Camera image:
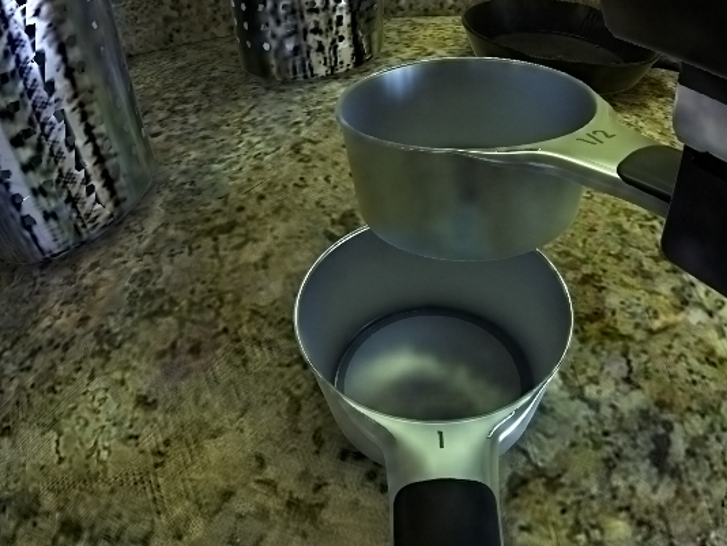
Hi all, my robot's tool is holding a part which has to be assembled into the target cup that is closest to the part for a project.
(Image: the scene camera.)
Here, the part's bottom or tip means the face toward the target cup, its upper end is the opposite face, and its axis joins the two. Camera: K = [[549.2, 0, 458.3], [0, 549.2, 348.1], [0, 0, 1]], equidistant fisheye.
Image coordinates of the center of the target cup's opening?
(434, 300)

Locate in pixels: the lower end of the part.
(469, 198)

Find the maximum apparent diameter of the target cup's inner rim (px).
271 px

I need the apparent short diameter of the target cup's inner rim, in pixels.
204 px

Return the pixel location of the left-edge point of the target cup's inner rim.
(300, 294)

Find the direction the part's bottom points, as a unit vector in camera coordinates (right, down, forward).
[0.02, 0.68, 0.73]

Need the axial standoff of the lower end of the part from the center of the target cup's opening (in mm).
22.9 mm

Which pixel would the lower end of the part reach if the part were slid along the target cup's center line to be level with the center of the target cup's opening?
(464, 253)

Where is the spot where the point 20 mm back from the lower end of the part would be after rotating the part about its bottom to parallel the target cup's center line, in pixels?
(473, 142)

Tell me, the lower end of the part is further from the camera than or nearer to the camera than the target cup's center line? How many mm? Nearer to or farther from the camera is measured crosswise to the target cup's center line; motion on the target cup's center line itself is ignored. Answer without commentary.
further, 22.1 mm

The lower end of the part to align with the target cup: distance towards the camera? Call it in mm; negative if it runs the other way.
+22.1

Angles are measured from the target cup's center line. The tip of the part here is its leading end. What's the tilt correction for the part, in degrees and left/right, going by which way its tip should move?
4° left

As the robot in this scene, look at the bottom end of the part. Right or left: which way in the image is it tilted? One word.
right

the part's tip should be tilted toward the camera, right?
no

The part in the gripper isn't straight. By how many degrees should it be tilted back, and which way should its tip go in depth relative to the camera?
5°, tip away from the camera
